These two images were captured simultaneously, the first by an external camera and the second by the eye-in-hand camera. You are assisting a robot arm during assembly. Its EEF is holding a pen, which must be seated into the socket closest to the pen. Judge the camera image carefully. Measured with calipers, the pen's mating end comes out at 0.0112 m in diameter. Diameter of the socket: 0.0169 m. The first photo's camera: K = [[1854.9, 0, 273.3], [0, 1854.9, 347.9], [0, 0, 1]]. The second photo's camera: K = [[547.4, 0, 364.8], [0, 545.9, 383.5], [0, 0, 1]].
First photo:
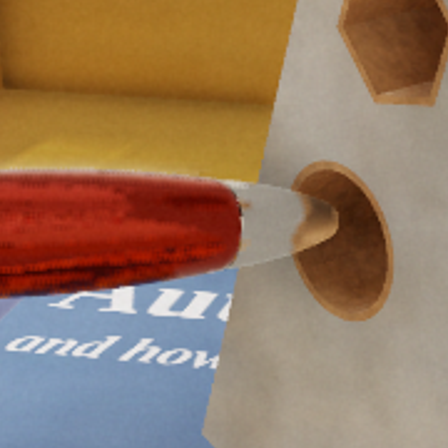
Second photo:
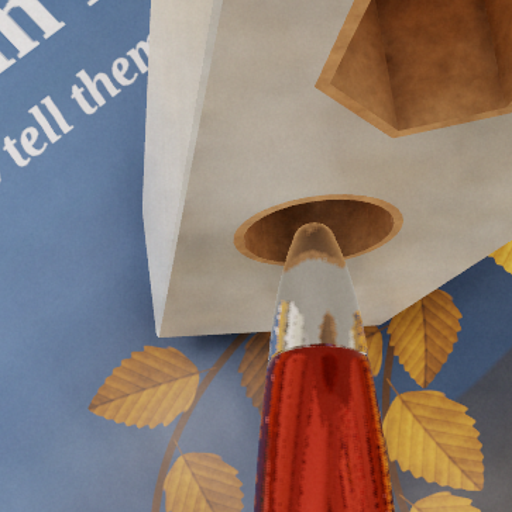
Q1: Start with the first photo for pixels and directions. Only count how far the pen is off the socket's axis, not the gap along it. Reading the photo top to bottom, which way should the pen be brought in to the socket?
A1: Toward the bottom

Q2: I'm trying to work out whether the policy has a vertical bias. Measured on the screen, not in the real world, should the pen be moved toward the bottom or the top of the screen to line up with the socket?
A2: Bottom

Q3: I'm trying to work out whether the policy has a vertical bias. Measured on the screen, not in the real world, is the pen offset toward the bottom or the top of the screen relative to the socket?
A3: Top

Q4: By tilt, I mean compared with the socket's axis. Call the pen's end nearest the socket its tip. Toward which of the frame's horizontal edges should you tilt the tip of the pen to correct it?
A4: Toward the top edge
